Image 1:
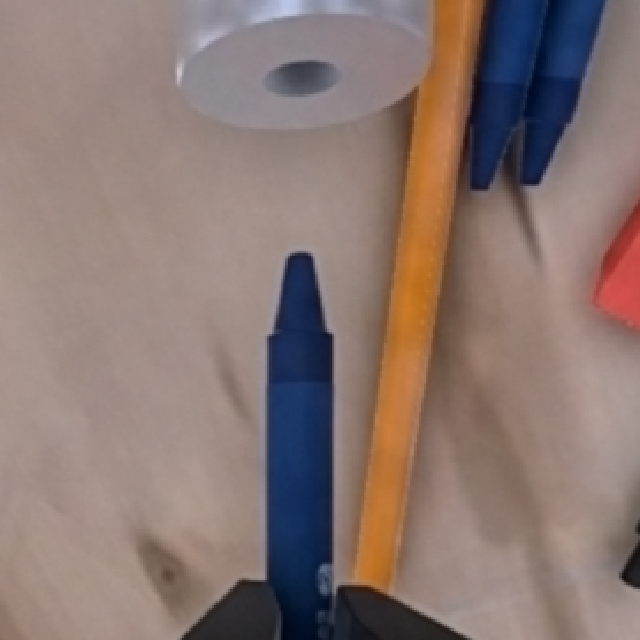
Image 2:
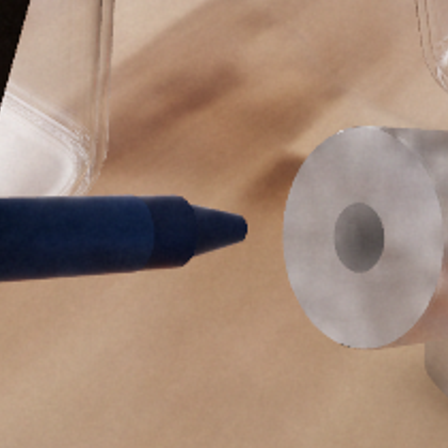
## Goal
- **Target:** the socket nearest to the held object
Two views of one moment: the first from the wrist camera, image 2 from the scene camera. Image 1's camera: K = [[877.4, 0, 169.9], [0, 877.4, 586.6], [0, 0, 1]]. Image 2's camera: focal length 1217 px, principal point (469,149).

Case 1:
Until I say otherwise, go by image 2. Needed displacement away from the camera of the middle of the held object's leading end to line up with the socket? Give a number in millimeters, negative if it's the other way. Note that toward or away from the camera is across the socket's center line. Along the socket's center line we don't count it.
0.2
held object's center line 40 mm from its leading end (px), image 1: (299,595)
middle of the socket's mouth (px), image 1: (301,79)
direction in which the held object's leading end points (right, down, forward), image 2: [0.63, 0.01, 0.78]
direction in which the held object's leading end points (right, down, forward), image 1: [-0.02, -0.99, -0.13]
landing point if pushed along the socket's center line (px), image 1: (298,73)
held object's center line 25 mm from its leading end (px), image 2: (45,237)

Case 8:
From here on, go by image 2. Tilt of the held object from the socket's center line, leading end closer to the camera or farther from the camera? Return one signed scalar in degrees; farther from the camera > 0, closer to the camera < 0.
-1
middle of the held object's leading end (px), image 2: (240,228)

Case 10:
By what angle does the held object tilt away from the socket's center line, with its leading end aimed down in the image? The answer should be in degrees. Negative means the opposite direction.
-1
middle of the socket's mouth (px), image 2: (358,237)
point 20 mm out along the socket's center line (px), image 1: (303,258)
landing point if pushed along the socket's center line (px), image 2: (359,224)
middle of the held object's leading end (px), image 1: (299,253)
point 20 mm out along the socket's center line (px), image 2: (238,242)

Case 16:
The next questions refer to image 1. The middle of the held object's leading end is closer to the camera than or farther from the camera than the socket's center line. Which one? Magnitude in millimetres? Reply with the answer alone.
closer, 1.6 mm

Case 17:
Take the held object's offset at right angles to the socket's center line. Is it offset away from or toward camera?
Toward
